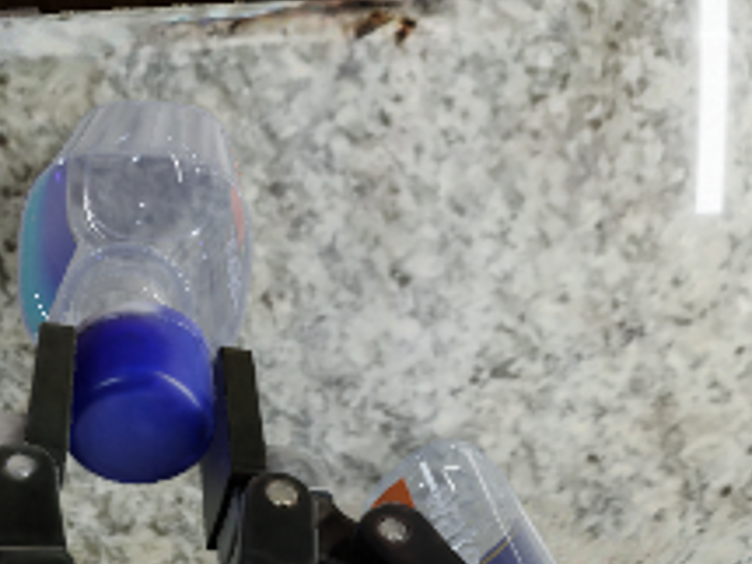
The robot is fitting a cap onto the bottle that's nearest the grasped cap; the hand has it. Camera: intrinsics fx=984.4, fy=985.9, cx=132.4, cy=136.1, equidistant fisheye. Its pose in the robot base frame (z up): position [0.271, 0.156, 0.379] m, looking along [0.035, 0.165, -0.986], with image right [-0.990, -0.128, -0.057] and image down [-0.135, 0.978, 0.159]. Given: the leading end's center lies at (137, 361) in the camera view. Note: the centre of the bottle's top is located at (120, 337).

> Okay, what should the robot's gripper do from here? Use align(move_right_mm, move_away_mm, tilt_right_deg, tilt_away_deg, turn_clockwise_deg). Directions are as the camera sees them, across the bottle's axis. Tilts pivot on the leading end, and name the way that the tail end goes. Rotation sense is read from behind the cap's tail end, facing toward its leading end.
align(-4.5, 0.1, -5, -15, 0)
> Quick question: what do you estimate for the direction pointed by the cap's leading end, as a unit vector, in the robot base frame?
[0.08, -0.26, -0.96]
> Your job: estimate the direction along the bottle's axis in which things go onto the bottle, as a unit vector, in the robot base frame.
[0.00, 0.00, -1.00]
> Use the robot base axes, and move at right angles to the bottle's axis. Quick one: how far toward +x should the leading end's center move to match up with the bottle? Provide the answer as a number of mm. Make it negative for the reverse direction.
4
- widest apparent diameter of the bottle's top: 115 px
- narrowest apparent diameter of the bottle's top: 106 px
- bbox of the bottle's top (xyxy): [63, 282, 177, 389]
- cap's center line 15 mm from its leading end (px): (137, 408)
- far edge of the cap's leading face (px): (126, 416)
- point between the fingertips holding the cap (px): (137, 373)
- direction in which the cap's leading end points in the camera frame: [0.00, -0.42, 0.91]
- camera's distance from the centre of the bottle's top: 21.7 cm
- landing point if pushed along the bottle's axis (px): (140, 340)
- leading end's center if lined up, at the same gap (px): (116, 358)
